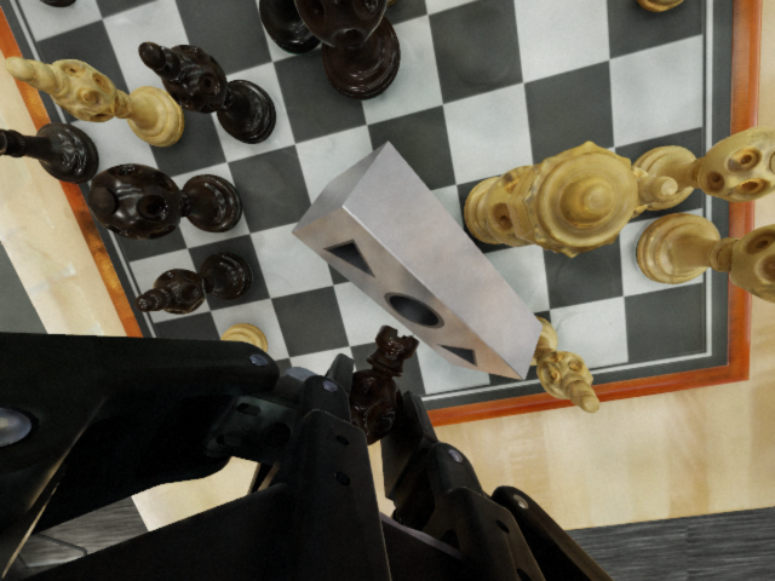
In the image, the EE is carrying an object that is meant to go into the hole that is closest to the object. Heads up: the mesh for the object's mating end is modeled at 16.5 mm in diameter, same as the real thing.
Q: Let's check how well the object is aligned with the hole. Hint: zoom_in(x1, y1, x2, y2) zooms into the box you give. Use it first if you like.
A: zoom_in(290, 270, 480, 460)
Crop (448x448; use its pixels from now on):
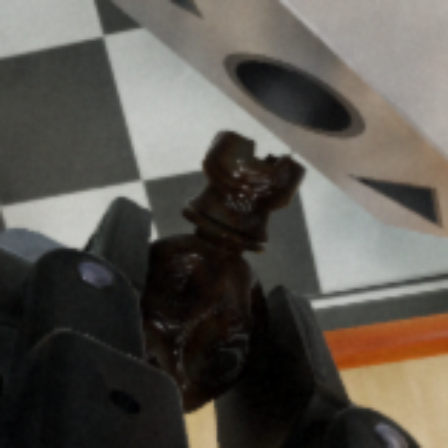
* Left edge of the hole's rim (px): (235, 67)
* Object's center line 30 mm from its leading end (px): (185, 319)

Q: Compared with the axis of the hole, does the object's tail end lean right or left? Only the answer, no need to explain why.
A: Right

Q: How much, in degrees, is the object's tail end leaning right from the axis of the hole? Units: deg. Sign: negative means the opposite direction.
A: +3
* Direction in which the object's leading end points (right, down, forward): [0.42, -0.89, 0.18]
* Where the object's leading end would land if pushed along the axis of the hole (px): (291, 93)
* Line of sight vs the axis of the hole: 70 degrees
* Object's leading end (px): (263, 147)

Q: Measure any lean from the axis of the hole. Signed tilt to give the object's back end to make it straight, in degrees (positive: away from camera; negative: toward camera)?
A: -11°

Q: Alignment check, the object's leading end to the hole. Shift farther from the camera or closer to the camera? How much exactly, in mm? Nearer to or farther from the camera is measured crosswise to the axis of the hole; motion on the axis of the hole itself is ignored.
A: Farther, 2 mm
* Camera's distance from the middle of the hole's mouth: 13.1 cm
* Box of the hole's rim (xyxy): [235, 60, 351, 131]

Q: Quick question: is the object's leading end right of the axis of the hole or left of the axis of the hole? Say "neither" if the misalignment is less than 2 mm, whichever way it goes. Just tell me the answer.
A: neither
